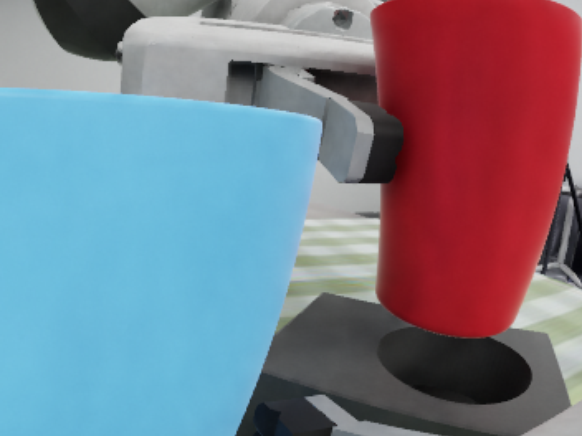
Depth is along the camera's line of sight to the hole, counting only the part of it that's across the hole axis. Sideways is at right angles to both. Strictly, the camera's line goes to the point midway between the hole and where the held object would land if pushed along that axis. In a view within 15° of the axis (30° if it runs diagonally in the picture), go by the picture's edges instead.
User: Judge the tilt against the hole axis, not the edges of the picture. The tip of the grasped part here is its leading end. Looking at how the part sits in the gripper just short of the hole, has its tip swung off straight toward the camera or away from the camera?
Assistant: Its tip has swung 2° away from the camera.
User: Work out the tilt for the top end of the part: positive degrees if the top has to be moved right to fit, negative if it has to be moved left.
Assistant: -2°
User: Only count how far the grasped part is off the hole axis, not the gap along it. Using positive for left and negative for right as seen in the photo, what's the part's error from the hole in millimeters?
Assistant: +8.4 mm
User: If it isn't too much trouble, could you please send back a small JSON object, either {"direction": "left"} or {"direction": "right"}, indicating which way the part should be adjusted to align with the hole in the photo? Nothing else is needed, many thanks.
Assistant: {"direction": "right"}
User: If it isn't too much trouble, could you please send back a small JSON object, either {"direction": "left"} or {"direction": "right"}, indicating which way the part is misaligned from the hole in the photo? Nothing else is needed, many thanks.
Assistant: {"direction": "left"}
